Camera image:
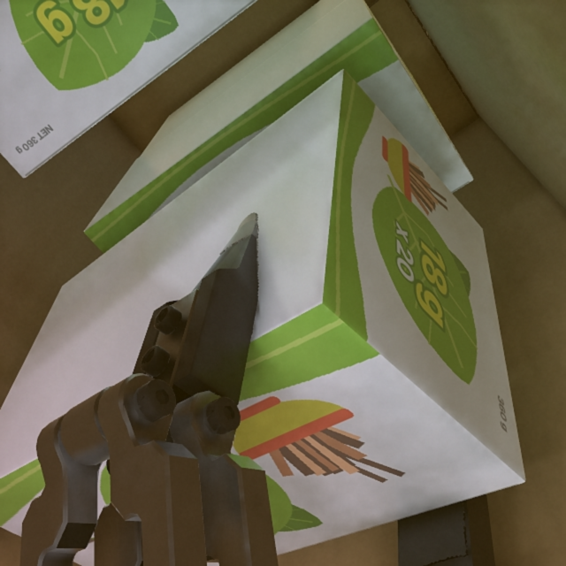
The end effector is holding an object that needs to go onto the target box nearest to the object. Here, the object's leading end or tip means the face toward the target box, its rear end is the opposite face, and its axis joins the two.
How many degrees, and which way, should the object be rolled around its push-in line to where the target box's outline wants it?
5.2° clockwise.

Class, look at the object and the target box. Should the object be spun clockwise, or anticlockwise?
clockwise

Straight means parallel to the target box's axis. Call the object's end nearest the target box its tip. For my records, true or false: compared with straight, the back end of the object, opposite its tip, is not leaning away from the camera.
False

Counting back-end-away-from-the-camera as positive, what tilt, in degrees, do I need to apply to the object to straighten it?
-15.3 degrees

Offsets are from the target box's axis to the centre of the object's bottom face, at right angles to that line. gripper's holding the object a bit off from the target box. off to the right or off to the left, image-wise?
to the left

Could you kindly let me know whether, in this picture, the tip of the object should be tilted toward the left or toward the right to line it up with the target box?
The tip should be tilted toward the left.

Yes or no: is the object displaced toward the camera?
No

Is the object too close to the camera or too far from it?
Too far
